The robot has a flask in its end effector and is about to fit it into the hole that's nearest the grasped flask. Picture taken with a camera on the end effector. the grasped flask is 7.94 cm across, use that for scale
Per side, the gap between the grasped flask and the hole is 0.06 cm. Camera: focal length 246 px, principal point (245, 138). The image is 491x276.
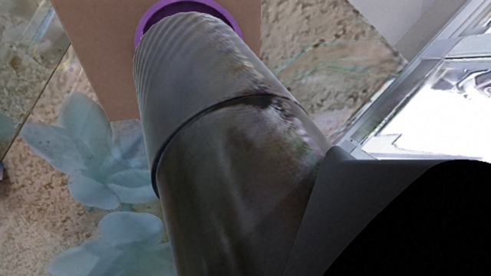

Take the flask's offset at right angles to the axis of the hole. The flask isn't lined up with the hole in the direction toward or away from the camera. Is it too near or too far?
Too near
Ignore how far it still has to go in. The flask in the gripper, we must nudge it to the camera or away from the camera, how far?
Away from the camera, 3.9 mm.
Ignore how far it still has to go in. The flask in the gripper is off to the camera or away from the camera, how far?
To the camera, 3.9 mm.
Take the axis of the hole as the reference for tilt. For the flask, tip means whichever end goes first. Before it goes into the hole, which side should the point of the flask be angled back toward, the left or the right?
It should be angled back toward the right.
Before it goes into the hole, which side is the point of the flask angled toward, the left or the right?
It's angled toward the left.
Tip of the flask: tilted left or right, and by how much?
Left by 10°
